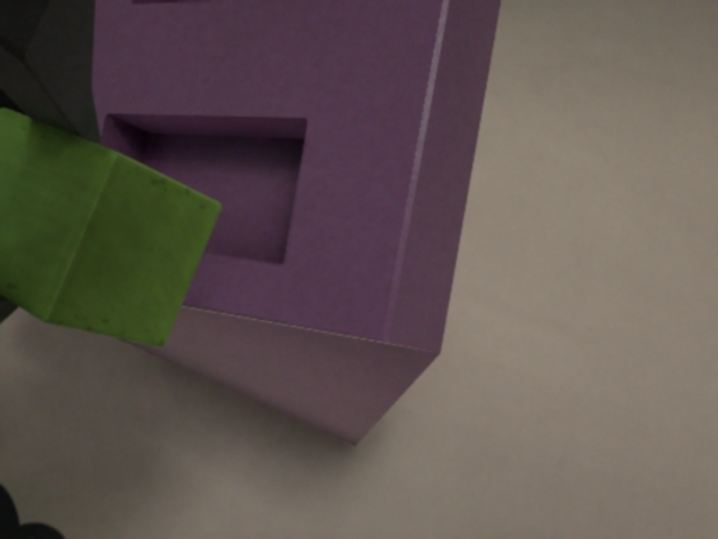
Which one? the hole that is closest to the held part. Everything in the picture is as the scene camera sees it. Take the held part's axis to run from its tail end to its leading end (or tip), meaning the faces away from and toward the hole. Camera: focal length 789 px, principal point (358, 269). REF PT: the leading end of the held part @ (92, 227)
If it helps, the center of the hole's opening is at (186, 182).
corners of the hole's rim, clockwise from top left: (106, 113), (311, 117), (283, 264), (79, 236)
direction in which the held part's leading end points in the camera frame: [0.45, 0.23, 0.86]
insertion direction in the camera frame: [0.47, 0.17, 0.87]
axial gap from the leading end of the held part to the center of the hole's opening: 35.2 mm
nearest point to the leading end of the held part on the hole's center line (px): (75, 138)
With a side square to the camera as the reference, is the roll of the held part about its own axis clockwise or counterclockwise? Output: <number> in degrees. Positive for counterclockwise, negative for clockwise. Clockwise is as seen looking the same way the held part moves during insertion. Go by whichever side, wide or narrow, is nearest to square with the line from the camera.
-3.9
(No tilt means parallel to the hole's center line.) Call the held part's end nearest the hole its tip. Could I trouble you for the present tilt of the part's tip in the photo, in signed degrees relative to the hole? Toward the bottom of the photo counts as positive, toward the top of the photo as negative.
+3.6°
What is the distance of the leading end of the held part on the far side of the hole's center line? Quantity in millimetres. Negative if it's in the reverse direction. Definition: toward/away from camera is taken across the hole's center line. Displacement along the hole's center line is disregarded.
-13.5
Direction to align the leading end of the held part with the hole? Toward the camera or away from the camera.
away
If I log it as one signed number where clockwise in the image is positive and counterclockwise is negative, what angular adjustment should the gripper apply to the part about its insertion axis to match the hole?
-13.0°
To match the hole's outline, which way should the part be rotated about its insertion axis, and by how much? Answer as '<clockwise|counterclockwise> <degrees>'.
counterclockwise 13.0
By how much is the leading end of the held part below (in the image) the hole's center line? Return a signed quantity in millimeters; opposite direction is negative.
16.1
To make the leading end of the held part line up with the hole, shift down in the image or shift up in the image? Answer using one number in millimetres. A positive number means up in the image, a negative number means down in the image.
16.1
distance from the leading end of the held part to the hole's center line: 21.0 mm
